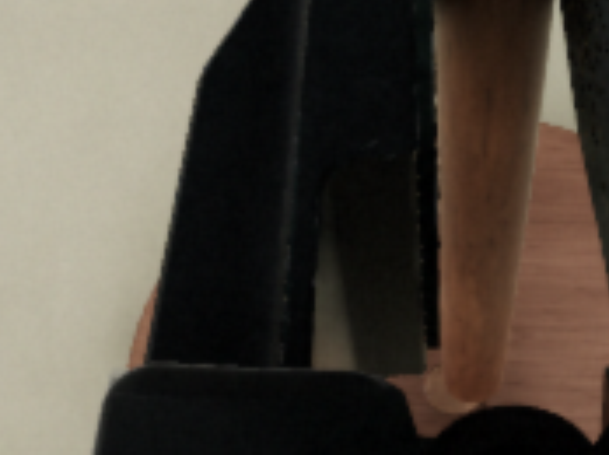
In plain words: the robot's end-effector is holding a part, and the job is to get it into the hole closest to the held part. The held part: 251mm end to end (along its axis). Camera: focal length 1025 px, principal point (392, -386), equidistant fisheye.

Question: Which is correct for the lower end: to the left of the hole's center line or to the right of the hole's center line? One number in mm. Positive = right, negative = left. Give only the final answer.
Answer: 3.4
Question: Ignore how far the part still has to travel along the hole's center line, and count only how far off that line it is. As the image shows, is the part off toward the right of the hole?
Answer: Yes
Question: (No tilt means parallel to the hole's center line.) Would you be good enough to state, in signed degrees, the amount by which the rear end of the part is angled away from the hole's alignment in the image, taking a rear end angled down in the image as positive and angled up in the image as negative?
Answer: -3°
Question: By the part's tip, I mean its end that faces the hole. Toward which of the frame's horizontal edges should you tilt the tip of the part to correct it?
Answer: Toward the top edge
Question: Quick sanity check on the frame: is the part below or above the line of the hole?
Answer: Below
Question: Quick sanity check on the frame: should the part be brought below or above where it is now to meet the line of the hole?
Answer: Above
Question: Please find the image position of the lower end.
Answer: (473, 377)
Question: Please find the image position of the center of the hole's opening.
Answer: (455, 386)
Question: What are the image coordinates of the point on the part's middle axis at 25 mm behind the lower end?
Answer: (475, 342)
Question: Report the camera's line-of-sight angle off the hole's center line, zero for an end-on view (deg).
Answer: 13
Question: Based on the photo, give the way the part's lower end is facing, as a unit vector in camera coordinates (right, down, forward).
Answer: [0.05, 0.85, 0.52]
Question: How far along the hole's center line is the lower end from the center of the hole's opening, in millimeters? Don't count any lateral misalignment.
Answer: Unclear from nearly end-on: roughly 0 to 22 mm. A side view would settle it.
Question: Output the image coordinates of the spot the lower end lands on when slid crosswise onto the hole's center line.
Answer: (455, 369)
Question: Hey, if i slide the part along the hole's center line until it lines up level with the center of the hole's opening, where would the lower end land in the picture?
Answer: (471, 393)
